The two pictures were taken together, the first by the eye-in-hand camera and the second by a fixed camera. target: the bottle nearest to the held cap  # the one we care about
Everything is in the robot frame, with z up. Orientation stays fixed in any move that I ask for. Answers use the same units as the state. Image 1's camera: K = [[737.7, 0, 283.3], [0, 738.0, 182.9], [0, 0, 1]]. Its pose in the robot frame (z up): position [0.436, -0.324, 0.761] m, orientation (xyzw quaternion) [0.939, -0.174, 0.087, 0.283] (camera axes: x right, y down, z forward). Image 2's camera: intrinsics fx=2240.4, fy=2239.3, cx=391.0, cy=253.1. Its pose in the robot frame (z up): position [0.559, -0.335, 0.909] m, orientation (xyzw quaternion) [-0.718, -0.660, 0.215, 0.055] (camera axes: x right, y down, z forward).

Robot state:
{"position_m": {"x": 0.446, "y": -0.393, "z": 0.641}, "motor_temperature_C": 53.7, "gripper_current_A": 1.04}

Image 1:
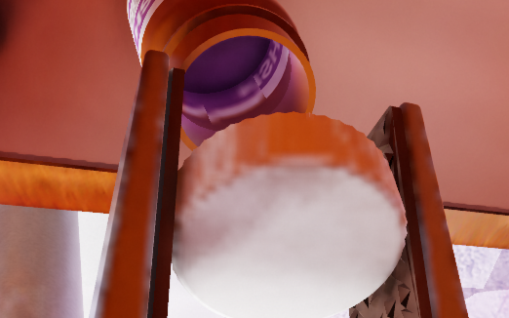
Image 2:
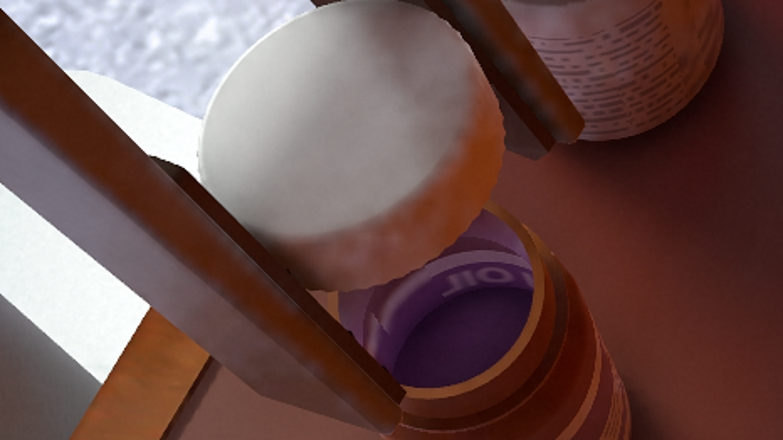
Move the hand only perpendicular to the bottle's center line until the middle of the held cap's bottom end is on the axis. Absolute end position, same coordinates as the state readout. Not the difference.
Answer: {"x": 0.449, "y": -0.393, "z": 0.641}
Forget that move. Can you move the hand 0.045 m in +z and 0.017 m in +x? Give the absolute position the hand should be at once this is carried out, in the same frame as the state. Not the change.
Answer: {"x": 0.463, "y": -0.393, "z": 0.686}
